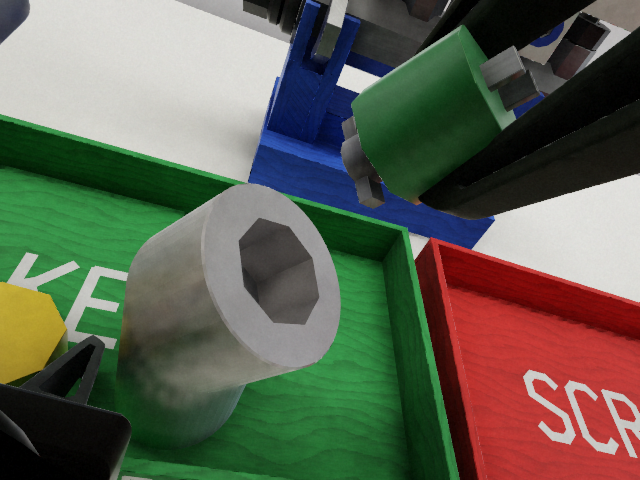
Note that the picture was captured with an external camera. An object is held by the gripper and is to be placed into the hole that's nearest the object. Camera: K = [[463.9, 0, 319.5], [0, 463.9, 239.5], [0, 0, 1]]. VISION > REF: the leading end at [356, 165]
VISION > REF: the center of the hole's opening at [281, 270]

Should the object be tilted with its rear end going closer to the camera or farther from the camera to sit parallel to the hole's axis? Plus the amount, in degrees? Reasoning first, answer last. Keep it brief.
If it were straight, the object would be seen about 65° from end-on
It's seen about 65° from end-on
Its rear end leans 65 - 65 = 0°
=> 0°
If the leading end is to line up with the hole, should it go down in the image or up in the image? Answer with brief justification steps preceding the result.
Leading end at [356, 165], hole at [281, 270]
Gap along the axis ≈ 33.3 mm
Pushed straight in, it lands at [263, 216]
Its miss has a component of 57.0 px up in the image
Scale that way ≈ 3.52 px/mm
Offset = 57.0 / 3.52 = 16.2 mm
=> down
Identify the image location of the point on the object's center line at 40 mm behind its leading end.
[515, 77]
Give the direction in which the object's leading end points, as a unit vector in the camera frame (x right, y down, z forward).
[-0.76, 0.35, 0.55]
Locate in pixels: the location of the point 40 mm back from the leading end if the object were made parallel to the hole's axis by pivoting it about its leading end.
[516, 77]
